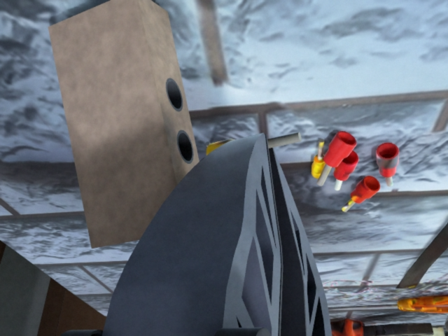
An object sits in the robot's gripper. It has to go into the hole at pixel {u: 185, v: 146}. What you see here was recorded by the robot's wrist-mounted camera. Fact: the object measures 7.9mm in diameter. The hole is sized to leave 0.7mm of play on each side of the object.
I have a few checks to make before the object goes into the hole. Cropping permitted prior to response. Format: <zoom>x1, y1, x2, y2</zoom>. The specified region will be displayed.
<zoom>90, 80, 300, 290</zoom>
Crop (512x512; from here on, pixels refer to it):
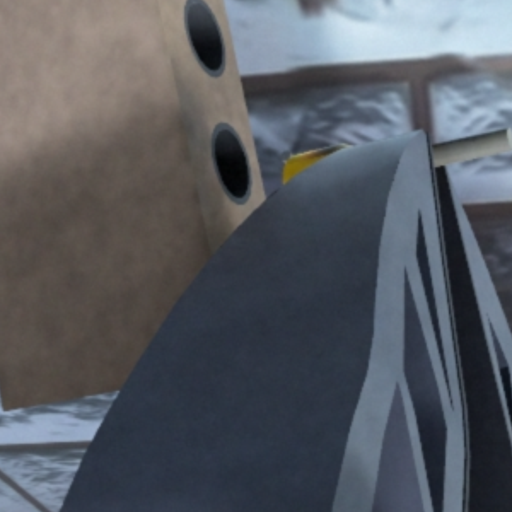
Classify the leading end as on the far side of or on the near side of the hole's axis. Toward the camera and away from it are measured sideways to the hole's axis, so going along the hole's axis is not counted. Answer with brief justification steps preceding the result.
Leading end at (298, 187), hole at (232, 163)
Gap along the axis ≈ 10.6 mm
Pushed straight in, it lands at (223, 206)
Its miss has a component of 19.3 px to the near side
Scale that way ≈ 3.27 px/mm
Offset = 19.3 / 3.27 = 5.9 mm
Final answer: Near side
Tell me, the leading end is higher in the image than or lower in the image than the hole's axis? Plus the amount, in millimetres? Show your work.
Leading end at (298, 187), hole at (232, 163)
Gap along the axis ≈ 10.6 mm
Pushed straight in, it lands at (223, 206)
Its miss has a component of 39.4 px toward the bottom of the picture
Scale that way ≈ 7.72 px/mm
Offset = 39.4 / 7.72 = 5.1 mm
Final answer: Lower, 5.1 mm
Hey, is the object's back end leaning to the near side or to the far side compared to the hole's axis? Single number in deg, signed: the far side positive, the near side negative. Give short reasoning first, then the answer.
If it were straight, the object would be seen about 69° from end-on
It's seen about 62° from end-on
Its back end leans 69 - 62 = 7° to the near side, so its leading end points to the far side
Final answer: -7
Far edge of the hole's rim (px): (246, 160)
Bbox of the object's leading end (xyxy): [281, 156, 314, 219]
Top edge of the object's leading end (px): (290, 156)
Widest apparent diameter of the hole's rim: 72 px
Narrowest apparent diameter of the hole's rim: 30 px
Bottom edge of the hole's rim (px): (241, 198)
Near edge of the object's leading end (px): (283, 192)
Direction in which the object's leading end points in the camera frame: [-0.87, 0.20, 0.45]
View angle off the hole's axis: 66°
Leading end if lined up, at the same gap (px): (304, 144)
